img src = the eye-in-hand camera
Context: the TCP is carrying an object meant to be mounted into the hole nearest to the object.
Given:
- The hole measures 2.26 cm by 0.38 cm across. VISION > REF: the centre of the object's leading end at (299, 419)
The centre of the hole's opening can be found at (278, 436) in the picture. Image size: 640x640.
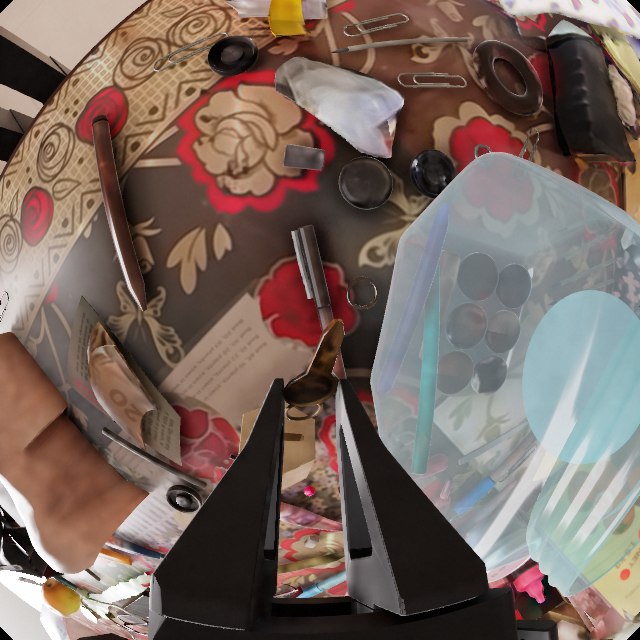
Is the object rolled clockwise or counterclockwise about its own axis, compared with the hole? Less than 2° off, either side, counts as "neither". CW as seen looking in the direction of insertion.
Counterclockwise

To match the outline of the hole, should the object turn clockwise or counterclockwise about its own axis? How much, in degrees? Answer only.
12° clockwise

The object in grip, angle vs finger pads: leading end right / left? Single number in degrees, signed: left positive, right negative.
11

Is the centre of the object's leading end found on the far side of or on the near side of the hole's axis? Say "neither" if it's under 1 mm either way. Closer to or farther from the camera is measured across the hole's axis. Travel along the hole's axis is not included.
Far side

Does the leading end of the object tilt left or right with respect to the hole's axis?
Left

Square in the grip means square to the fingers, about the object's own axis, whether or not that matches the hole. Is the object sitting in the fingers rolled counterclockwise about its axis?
Yes

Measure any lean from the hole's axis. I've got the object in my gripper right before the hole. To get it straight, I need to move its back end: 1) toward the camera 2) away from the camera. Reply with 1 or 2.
1

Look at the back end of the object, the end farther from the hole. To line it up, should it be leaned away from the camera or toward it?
Toward it
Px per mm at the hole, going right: 2.3
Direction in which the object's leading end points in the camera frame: [-0.24, 0.74, 0.63]
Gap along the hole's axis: 11.1 mm
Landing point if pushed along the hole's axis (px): (297, 429)
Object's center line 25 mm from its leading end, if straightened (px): (305, 390)
